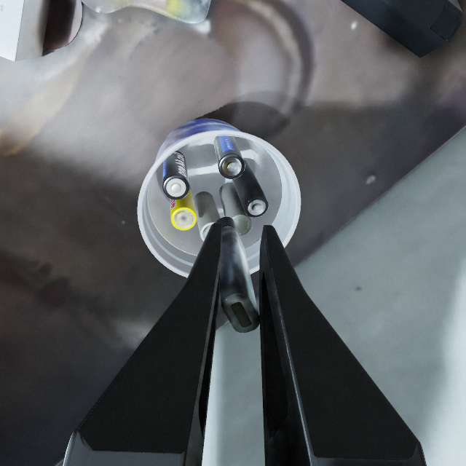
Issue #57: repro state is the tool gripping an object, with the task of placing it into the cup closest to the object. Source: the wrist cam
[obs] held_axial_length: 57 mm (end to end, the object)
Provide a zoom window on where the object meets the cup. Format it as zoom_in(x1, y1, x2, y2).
zoom_in(130, 50, 400, 320)
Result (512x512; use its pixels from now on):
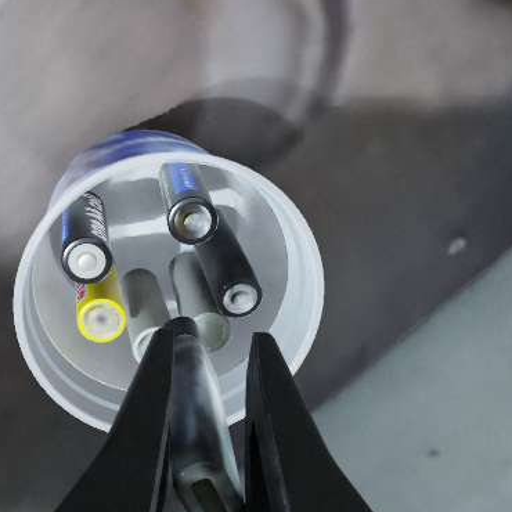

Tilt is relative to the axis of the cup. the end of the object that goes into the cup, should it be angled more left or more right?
left

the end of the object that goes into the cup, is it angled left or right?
right

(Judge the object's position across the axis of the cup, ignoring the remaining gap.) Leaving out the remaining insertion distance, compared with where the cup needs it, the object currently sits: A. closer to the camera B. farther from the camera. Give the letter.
B

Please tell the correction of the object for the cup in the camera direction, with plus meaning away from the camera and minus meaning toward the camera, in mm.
-1 mm
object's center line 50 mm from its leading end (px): [207, 477]
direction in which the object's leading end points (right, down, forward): [-0.08, -0.48, 0.88]
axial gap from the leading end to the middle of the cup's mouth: 18 mm
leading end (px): [186, 345]
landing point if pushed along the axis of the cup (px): [175, 314]
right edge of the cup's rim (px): [313, 261]
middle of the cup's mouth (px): [174, 311]
